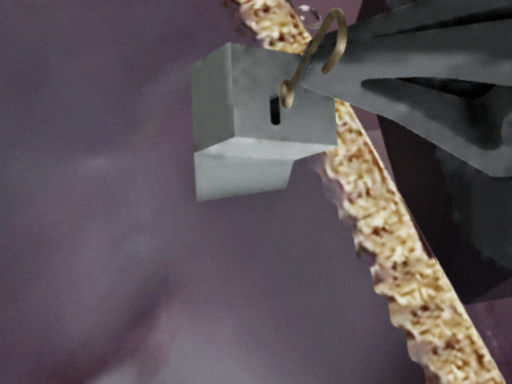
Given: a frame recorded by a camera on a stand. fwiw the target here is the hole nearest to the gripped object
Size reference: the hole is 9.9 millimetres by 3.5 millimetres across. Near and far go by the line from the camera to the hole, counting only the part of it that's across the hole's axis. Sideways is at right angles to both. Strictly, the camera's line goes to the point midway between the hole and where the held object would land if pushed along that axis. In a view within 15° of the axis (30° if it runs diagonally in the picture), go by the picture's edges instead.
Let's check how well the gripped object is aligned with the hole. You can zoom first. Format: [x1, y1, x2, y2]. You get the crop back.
[230, 0, 390, 160]
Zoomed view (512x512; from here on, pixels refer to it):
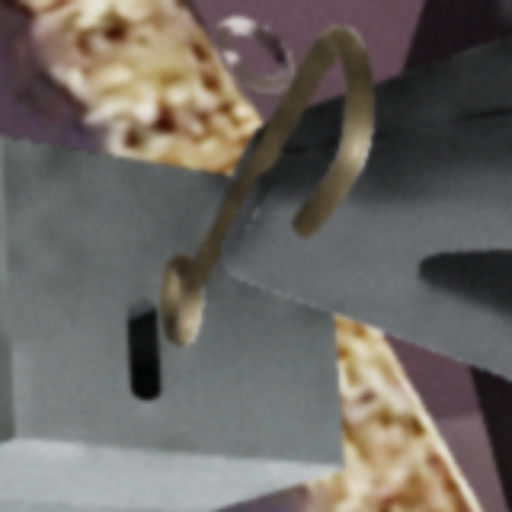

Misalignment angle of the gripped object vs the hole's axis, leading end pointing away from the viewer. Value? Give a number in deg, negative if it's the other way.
14

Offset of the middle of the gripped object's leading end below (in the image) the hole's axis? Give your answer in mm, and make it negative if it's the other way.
-1.5

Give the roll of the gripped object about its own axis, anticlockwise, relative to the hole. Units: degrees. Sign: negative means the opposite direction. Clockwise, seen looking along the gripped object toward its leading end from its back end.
-1

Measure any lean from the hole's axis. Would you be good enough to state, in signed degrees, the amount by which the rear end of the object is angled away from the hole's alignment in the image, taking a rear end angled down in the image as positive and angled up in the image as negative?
-16°

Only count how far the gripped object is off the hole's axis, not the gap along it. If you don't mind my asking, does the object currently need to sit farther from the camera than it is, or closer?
farther

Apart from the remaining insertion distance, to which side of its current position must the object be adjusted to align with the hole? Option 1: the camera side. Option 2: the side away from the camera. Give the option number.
2

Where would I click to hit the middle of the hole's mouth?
[143, 348]

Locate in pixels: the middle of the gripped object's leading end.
[168, 319]

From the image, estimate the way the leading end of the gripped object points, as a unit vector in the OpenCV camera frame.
[-0.23, 0.29, 0.93]

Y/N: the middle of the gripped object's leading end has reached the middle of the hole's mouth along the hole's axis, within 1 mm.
no
